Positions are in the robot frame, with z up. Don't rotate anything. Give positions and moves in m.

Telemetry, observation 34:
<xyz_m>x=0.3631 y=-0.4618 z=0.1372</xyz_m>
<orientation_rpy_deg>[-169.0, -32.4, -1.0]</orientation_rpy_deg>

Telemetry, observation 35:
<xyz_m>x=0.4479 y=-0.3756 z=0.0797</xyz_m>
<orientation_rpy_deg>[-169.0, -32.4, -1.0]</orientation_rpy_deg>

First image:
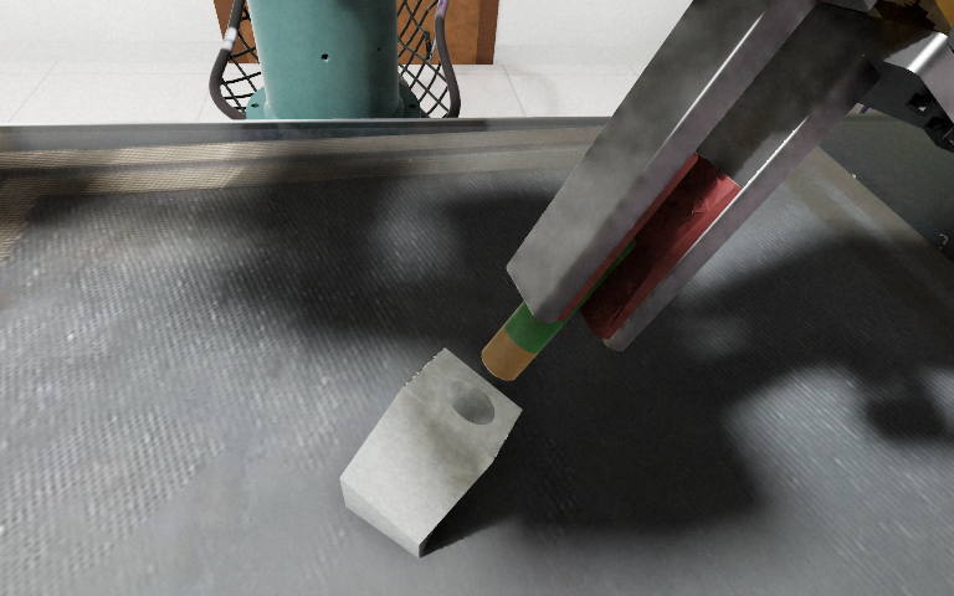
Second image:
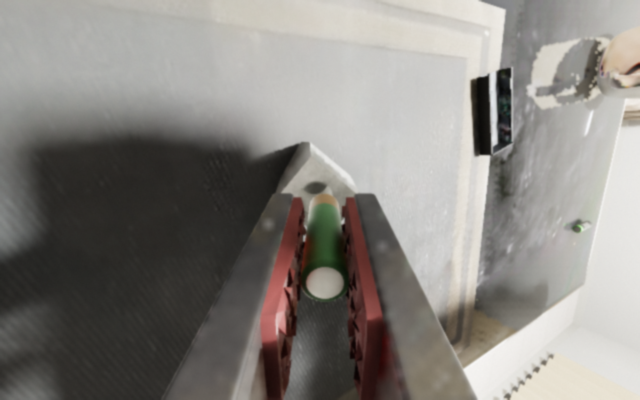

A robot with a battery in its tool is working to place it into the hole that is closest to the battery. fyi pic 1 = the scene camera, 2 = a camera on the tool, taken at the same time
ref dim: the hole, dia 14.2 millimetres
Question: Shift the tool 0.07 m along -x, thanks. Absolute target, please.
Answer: x=0.3779 y=-0.3756 z=0.0797

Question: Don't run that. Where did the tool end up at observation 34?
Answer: x=0.3631 y=-0.4618 z=0.1372

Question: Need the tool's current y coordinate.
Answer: -0.3756
